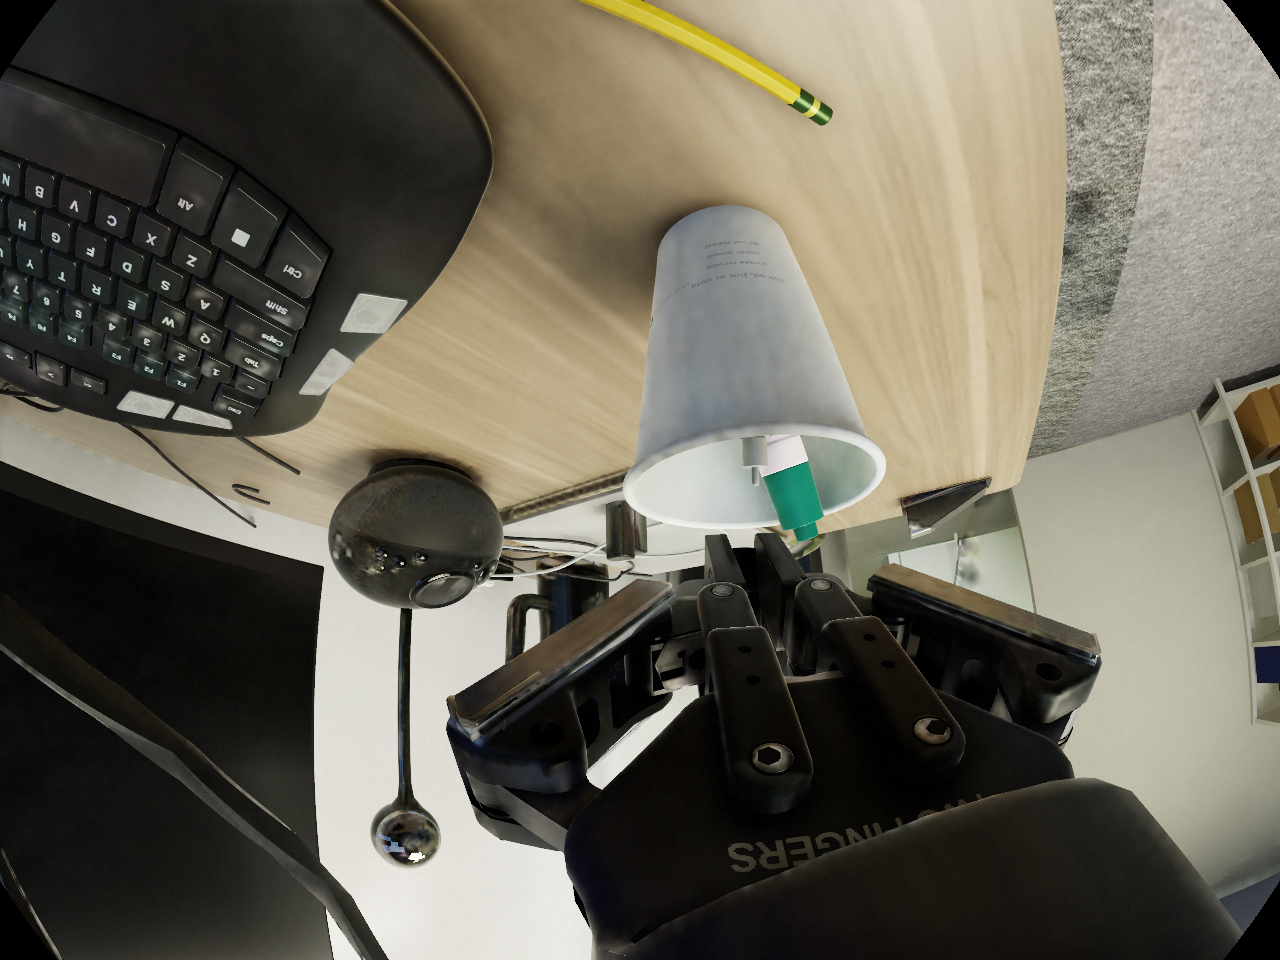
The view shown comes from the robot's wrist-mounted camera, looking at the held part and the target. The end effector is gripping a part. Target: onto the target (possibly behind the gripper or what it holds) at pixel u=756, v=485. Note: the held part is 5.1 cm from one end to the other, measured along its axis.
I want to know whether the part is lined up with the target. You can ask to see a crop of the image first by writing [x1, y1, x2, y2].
[670, 480, 800, 610]
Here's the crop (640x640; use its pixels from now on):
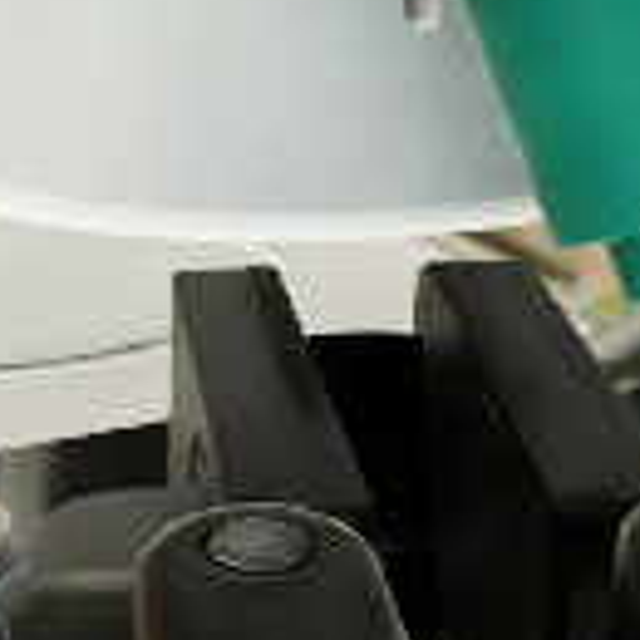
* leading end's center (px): (339, 350)
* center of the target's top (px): (423, 29)
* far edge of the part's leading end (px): (343, 368)
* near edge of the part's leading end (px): (335, 331)
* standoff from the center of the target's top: 23 mm
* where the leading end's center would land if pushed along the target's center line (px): (308, 25)

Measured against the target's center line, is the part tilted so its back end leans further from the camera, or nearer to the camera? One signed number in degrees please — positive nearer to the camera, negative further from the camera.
-2

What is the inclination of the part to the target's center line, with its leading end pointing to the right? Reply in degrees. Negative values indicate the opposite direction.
1

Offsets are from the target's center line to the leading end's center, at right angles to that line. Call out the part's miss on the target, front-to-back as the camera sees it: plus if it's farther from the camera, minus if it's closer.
-3 mm

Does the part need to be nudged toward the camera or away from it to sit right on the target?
Away from it
